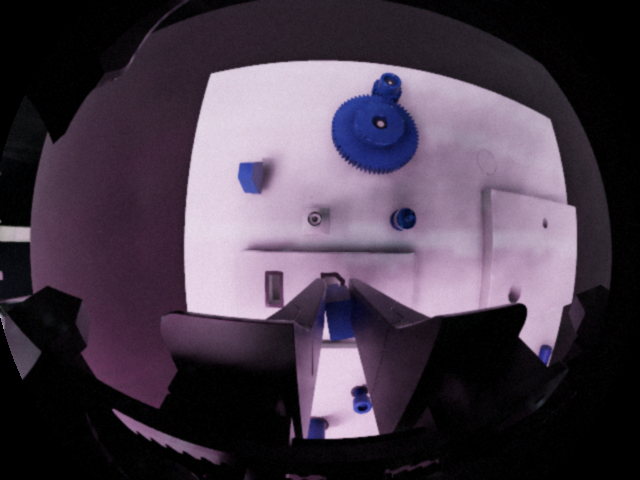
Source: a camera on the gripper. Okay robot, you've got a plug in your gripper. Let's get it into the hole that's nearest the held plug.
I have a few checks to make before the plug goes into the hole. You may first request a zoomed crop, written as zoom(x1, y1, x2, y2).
zoom(290, 250, 390, 350)
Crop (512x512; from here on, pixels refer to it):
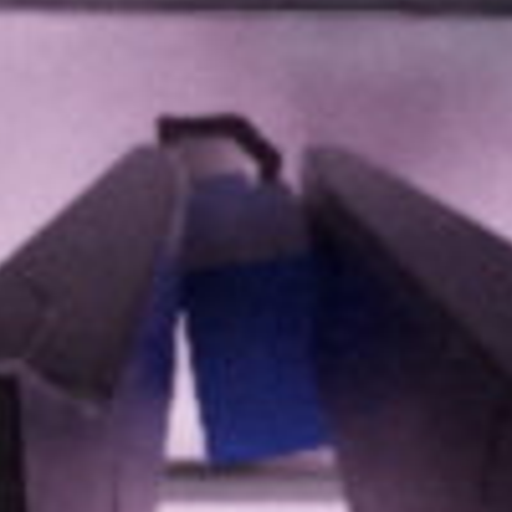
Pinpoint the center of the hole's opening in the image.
x=216, y=209
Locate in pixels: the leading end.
x=235, y=242
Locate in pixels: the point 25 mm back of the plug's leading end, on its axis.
x=256, y=356
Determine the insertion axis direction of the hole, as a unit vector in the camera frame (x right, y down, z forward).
[0.03, 0.01, 1.00]
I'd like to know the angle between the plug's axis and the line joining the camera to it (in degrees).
25 degrees
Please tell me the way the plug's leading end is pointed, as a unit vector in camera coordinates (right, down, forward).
[-0.01, -0.18, 0.98]
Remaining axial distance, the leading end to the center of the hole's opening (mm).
Hard to tell when looking along the axis: roughly 5 to 20 mm. A look from the side would help.
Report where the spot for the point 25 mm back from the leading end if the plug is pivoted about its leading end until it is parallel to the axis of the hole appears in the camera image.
x=247, y=309
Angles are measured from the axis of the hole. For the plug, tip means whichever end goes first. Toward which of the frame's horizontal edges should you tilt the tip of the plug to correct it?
Toward the bottom edge
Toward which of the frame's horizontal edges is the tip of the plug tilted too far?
Toward the top edge
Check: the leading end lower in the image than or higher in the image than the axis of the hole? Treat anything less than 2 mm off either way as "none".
none
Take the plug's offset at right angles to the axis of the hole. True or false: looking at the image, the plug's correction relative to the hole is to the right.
False
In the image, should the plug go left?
Yes
